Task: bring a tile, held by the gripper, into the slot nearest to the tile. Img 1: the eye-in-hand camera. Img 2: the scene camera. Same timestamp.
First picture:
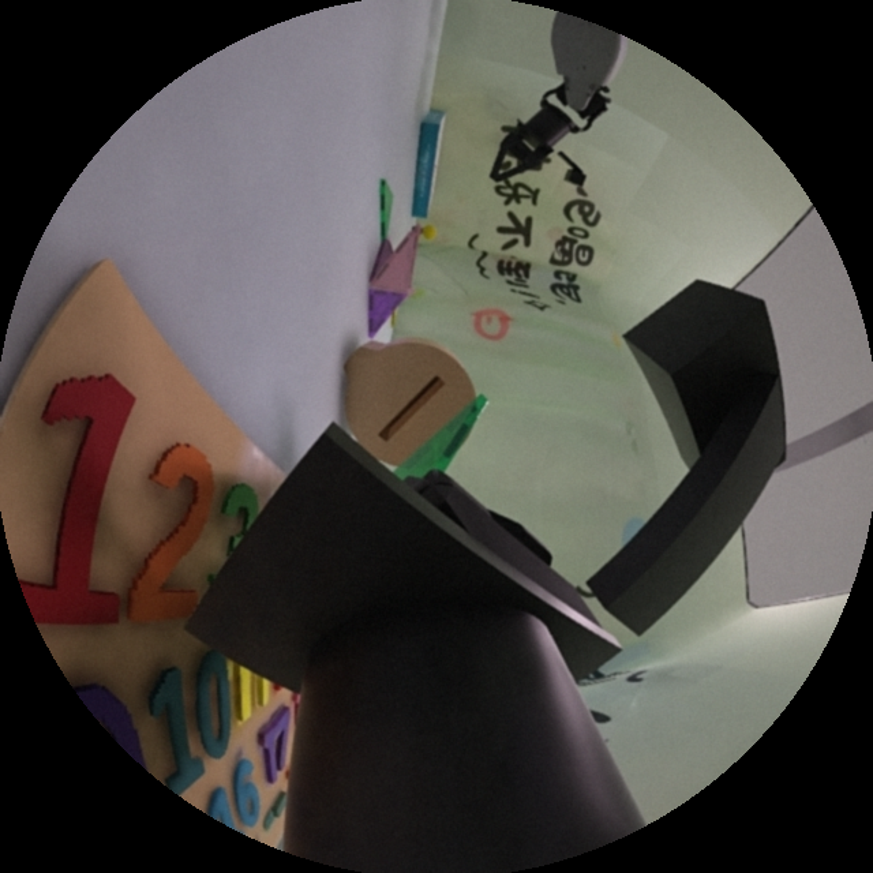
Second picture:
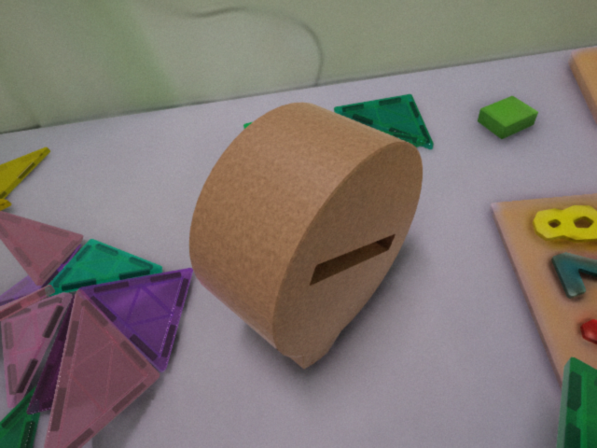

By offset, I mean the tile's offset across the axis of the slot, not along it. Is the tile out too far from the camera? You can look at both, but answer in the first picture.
No

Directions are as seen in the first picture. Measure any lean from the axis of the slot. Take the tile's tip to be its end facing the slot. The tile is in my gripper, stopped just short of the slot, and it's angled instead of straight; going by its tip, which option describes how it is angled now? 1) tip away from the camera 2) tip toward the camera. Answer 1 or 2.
2

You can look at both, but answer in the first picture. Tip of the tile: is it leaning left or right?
Right.

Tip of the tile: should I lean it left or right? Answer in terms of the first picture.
Left.

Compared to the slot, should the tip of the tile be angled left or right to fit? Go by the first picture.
Left.

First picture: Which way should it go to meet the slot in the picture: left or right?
Left
